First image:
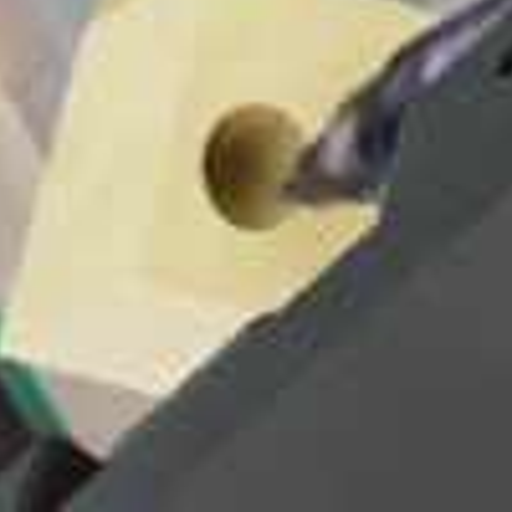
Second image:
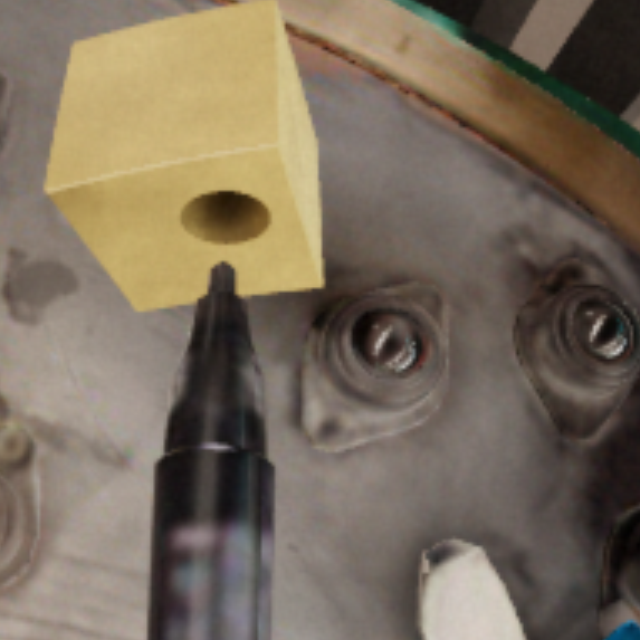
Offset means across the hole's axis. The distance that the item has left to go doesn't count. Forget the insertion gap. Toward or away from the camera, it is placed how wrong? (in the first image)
Too much toward the camera
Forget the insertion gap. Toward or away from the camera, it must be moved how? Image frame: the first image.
Away from the camera
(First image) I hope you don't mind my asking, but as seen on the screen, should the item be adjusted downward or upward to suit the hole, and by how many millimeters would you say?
Upward, 4.3 mm
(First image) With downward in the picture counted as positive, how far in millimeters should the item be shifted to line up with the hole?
-4.3 mm
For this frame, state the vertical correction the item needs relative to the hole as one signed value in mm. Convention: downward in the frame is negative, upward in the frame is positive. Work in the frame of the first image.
+4.3 mm
